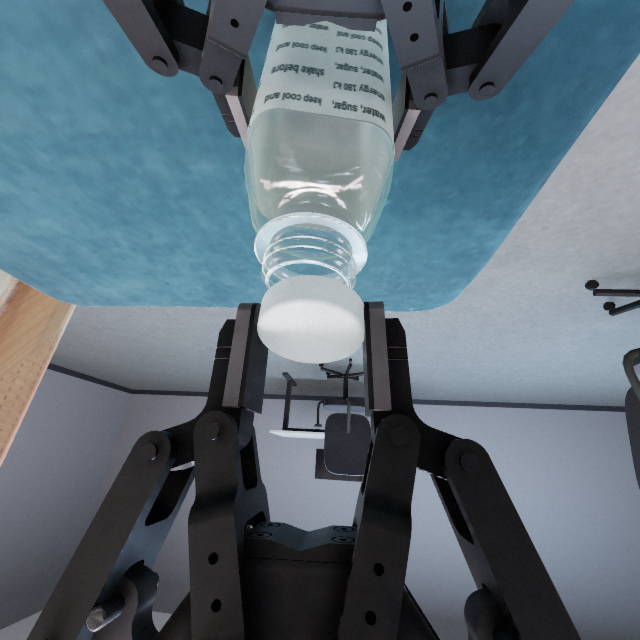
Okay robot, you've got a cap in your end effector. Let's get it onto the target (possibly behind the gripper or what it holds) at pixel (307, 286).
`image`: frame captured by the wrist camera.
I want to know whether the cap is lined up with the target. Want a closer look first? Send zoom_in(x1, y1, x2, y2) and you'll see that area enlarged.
zoom_in(250, 210, 430, 390)
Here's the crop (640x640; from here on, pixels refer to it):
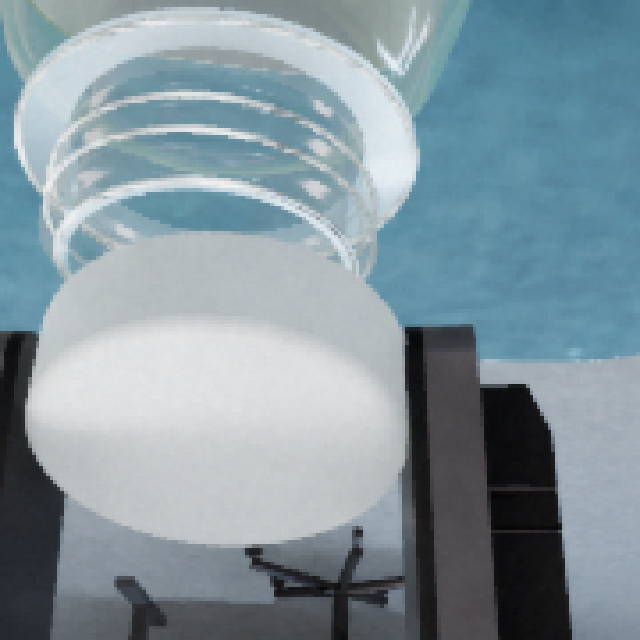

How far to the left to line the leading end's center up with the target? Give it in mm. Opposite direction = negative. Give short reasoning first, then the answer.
Leading end at (223, 364), target at (206, 272)
Gap along the axis ≈ 7.8 mm
Pushed straight on, it lands at (228, 301)
Its miss has a component of 24.3 px to the right
Scale that way ≈ 9.3 px/mm
Offset = 24.3 / 9.3 = 2.6 mm
Final answer: 2.6

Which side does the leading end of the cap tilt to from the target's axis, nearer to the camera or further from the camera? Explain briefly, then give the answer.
If it were straight, the cap would be seen about 64° from end-on
It's seen about 51° from end-on
Its back end leans 64 - 51 = 13° nearer to the camera, so its leading end points further from the camera
Final answer: Further

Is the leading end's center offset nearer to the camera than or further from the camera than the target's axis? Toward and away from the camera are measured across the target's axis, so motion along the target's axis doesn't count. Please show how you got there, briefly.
Leading end at (223, 364), target at (206, 272)
Gap along the axis ≈ 7.8 mm
Pushed straight on, it lands at (228, 301)
Its miss has a component of 27.2 px further from the camera
Scale that way ≈ 4.7 px/mm
Offset = 27.2 / 4.7 = 5.8 mm
Final answer: Further
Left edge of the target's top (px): (50, 259)
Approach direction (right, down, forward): [0.06, -0.91, 0.42]
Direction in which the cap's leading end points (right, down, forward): [0.05, -0.79, 0.62]
